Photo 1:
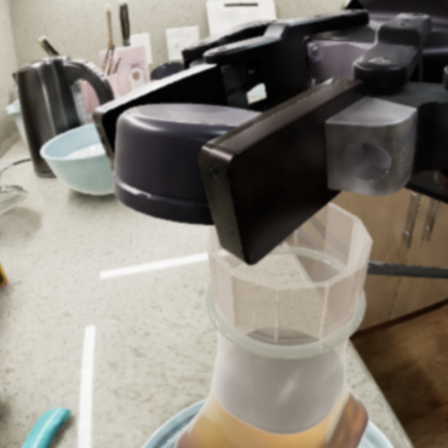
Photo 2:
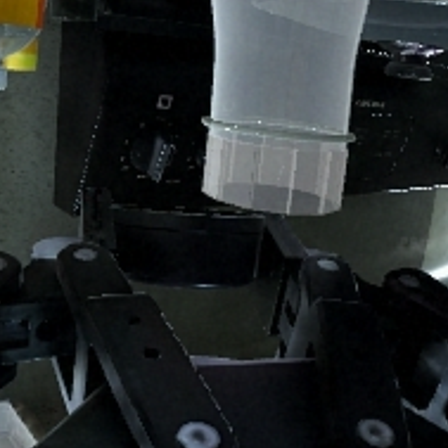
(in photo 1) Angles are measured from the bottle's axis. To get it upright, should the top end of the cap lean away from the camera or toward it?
toward
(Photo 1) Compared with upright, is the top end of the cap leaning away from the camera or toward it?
away
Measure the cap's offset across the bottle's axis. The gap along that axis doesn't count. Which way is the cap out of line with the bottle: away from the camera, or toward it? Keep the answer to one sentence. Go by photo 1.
It is out of line away from the camera.
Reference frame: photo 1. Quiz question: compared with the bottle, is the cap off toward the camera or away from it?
Away from it
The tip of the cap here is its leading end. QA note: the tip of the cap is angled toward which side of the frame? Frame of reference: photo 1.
Left
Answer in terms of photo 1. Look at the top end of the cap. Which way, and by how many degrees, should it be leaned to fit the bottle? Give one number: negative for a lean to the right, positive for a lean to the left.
+9°
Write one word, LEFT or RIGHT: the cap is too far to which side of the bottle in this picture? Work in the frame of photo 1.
LEFT
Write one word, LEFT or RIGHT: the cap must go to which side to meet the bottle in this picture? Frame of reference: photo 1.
RIGHT
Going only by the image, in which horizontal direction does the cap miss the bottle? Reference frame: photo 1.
Leftward
